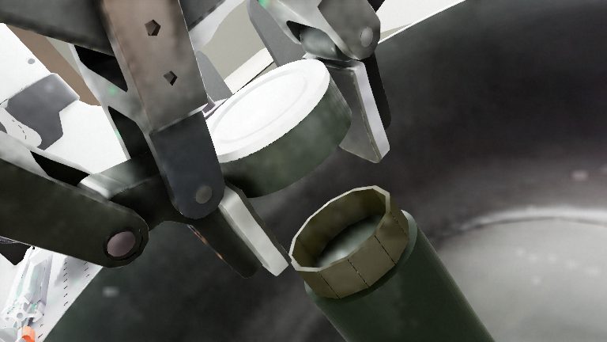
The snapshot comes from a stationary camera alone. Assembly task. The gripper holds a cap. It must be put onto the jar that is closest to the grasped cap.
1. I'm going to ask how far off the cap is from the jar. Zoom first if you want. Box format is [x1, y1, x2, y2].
[190, 30, 450, 290]
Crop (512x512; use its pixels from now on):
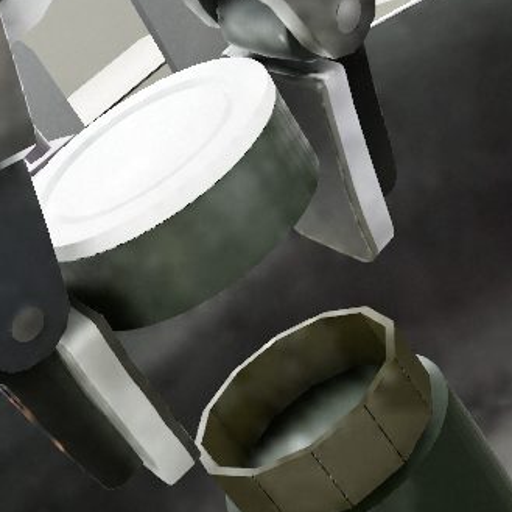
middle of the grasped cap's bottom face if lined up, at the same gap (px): (179, 239)
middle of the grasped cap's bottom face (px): (193, 229)
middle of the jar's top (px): (291, 385)
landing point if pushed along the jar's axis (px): (303, 375)
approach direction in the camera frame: [0.57, 0.75, 0.34]
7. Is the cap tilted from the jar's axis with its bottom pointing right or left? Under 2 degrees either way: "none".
none
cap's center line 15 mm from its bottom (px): (133, 144)
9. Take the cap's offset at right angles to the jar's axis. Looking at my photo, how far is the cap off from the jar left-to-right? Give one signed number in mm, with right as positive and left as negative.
+2.5 mm
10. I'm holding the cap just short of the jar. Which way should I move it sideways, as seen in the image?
Left.
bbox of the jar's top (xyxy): [194, 305, 395, 476]
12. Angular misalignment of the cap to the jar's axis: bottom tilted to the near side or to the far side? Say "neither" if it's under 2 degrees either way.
far side
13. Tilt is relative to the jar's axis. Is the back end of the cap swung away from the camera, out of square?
No
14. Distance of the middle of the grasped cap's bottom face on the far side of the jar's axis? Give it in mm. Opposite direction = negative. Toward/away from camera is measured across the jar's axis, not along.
0.1
